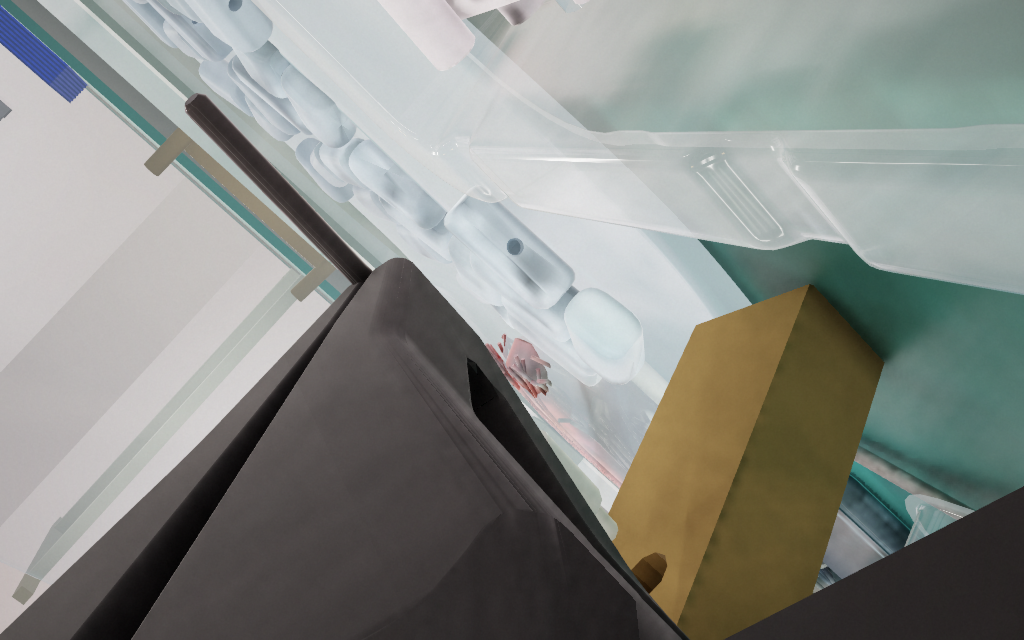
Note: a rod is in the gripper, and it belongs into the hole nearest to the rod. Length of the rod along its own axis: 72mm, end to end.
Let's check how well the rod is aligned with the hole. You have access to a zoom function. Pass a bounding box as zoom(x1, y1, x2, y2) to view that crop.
zoom(550, 470, 700, 620)
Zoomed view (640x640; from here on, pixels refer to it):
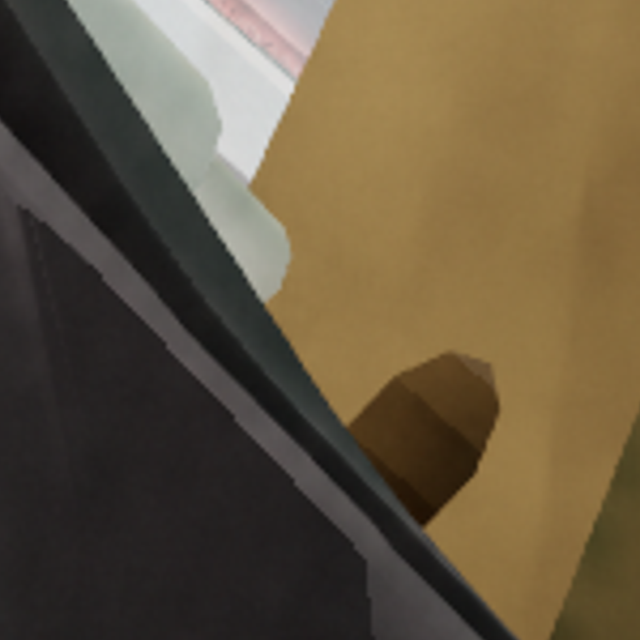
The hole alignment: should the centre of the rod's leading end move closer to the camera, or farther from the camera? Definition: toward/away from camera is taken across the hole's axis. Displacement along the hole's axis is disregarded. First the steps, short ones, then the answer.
Leading end at [250, 274], hole at [408, 451]
Gap along the axis ≈ 6.7 mm
Pushed straight in, it lands at [403, 410]
Its miss has a component of 29.8 px farther from the camera
Scale that way ≈ 18.65 px/mm
Offset = 29.8 / 18.65 = 1.6 mm
=> Closer
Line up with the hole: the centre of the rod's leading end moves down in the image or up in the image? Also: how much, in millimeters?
0.8 mm down
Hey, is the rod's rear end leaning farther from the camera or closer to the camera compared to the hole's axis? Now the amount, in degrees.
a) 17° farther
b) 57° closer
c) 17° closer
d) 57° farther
c
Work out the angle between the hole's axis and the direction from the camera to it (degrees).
58
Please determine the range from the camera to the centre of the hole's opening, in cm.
13.2 cm
